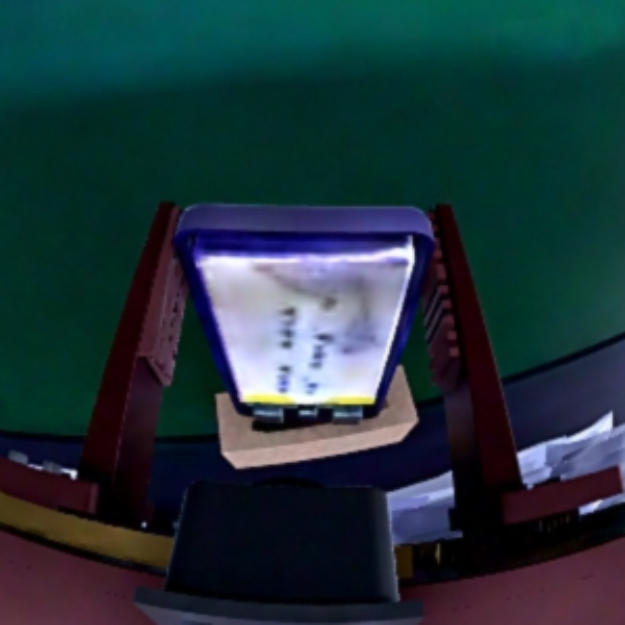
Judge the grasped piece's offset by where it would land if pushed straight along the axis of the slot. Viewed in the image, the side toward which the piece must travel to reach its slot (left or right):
Right
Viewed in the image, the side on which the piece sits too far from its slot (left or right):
Left
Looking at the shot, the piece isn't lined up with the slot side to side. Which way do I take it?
Right
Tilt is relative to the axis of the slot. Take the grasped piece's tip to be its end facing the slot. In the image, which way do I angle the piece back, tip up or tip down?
Tip up
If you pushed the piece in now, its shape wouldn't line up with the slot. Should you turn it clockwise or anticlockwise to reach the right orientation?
Turn it anticlockwise.
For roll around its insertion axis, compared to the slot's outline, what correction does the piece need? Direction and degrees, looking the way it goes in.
Counterclockwise 11°
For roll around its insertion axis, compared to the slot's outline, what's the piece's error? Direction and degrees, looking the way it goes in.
Clockwise 11°
